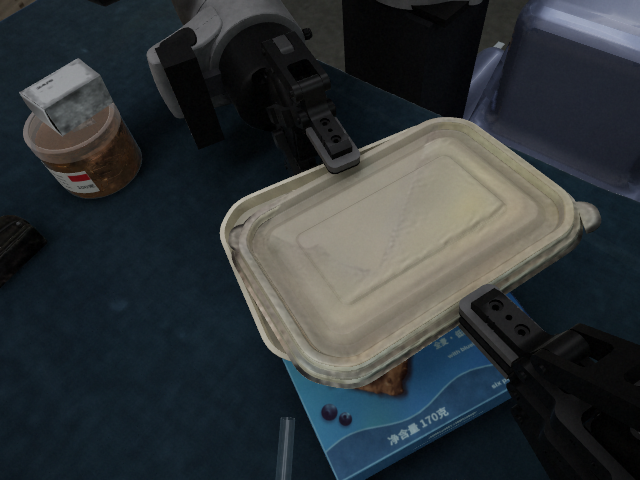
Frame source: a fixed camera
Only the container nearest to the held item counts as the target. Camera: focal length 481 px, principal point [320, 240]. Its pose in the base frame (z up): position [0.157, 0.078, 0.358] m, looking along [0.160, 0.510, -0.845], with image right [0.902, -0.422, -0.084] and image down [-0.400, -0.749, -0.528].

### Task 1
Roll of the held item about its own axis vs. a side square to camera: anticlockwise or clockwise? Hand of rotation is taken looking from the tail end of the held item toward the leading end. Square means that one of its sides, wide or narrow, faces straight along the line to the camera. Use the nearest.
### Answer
Anticlockwise

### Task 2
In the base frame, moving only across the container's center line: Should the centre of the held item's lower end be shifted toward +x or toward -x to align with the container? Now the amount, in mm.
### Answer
-x, 8 mm

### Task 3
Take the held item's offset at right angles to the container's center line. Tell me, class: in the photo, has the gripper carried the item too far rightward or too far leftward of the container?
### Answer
It has carried it too far rightward.

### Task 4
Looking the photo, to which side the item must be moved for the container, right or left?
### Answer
Left

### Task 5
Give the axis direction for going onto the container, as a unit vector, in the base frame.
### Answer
[0.00, 0.00, -1.00]

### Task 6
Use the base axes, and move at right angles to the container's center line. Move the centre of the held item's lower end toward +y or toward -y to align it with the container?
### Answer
+y

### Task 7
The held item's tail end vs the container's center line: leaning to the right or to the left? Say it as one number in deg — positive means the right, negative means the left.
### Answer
-4

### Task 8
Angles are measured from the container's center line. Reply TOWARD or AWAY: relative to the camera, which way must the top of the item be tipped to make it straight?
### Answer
TOWARD

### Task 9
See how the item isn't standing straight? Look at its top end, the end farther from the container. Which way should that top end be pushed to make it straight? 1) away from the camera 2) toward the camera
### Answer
2

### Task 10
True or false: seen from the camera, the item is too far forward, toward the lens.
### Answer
True

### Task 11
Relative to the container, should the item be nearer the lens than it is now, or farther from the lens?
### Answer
Farther

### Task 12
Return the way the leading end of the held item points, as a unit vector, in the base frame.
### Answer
[0.01, -0.10, -1.00]

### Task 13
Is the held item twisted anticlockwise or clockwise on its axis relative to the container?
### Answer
Anticlockwise

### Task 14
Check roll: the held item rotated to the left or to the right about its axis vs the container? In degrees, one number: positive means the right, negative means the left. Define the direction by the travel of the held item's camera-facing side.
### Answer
6

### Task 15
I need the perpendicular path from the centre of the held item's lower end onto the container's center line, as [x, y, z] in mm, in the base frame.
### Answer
[-8.3, 15.1, 0.0]
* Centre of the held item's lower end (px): [400, 232]
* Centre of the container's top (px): [375, 227]
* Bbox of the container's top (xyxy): [207, 112, 564, 384]
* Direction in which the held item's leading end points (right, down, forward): [0.14, 0.59, 0.79]
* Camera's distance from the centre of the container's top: 29.8 cm
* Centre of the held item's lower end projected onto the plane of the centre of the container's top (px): [399, 240]
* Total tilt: 6 deg
